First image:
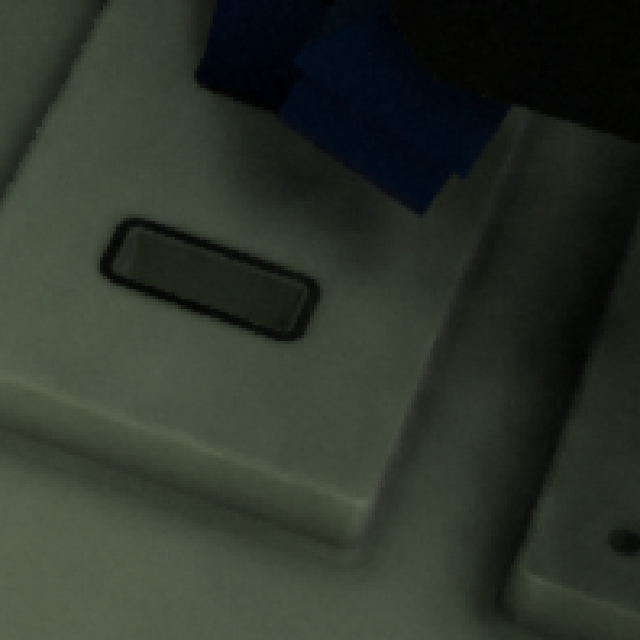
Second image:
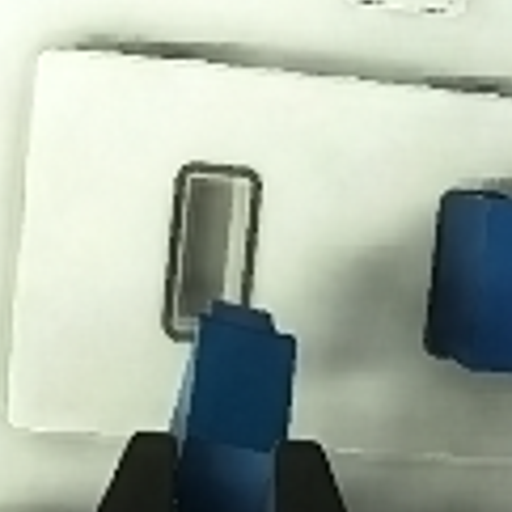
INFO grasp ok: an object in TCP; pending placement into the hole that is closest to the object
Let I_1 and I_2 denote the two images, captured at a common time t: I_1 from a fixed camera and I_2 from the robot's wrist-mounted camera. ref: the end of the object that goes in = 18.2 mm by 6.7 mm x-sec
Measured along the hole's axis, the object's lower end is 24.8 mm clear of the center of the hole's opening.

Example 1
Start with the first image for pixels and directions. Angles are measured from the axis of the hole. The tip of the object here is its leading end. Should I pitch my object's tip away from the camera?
No.
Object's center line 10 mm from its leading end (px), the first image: (399, 90)
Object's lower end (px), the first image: (361, 148)

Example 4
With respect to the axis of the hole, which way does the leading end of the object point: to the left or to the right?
Left

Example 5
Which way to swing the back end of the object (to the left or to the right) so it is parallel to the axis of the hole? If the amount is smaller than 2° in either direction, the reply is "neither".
Left

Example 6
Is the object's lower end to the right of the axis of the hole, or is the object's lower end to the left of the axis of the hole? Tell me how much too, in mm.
Right, 12 mm

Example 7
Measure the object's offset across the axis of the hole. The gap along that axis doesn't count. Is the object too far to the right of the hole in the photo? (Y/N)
Y
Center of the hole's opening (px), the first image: (210, 278)
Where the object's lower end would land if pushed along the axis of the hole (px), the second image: (194, 344)
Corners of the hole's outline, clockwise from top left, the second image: (190, 176), (248, 181), (233, 331), (175, 326)
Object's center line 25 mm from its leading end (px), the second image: (222, 488)
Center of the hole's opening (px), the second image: (212, 254)
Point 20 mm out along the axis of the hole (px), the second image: (235, 269)
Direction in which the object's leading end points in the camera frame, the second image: [0.07, -0.25, 0.96]

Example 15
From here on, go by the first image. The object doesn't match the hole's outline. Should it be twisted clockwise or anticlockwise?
anticlockwise

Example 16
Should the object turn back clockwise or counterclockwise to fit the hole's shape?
counterclockwise
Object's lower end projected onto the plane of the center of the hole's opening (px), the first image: (312, 321)

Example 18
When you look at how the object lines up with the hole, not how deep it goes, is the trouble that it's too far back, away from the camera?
No

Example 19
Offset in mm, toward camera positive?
2 mm
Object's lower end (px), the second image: (221, 381)
